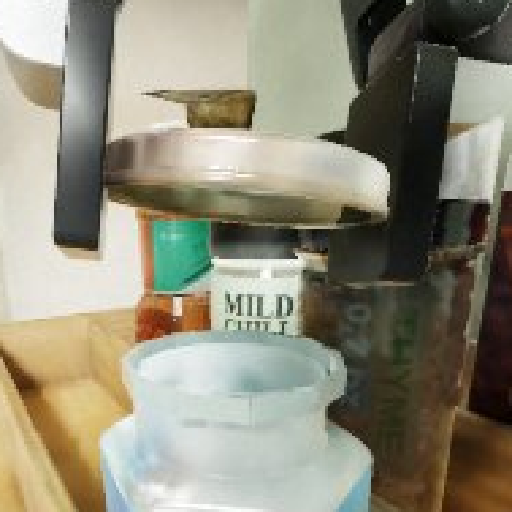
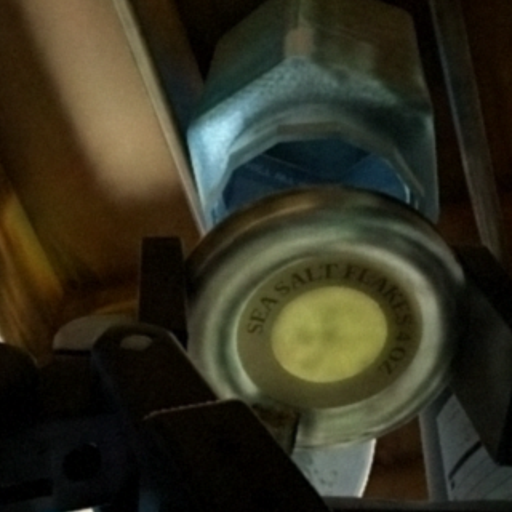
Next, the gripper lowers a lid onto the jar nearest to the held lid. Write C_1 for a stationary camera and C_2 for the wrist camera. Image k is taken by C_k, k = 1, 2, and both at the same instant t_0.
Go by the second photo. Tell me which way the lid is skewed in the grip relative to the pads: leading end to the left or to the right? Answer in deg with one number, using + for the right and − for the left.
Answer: -1
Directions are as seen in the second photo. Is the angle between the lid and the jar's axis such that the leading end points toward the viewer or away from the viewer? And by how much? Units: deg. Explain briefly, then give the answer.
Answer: If it were straight, the lid would be seen about 37° from end-on
It's seen about 35° from end-on
Its rear end leans 37 - 35 = 2° toward the viewer, so its leading end points away from the viewer
=> 2° away
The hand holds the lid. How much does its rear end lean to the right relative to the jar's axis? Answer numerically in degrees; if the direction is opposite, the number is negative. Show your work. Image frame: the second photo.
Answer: Leading end at (315, 316)
10 mm back along its center line: (325, 350)
If it were straight, that would be at (315, 353)
The difference has a component of 10.5 px to the right
At about 6.3 px/mm, that's 10.5 / 6.3 = 1.7 mm
Its rear end leans asin(1.7 / 10) = 10° that way, so its leading end points to the left
=> +10
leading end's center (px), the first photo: (232, 210)
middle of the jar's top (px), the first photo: (229, 355)
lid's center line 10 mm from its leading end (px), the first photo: (240, 151)
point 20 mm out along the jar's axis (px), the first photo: (229, 252)
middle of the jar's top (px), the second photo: (313, 230)
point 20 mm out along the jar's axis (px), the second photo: (313, 290)
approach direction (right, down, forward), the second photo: [0.14, -0.55, 0.82]
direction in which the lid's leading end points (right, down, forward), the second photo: [-0.02, -0.50, 0.87]
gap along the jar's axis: 27.4 mm
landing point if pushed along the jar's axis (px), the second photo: (315, 231)
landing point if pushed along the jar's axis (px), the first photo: (231, 355)
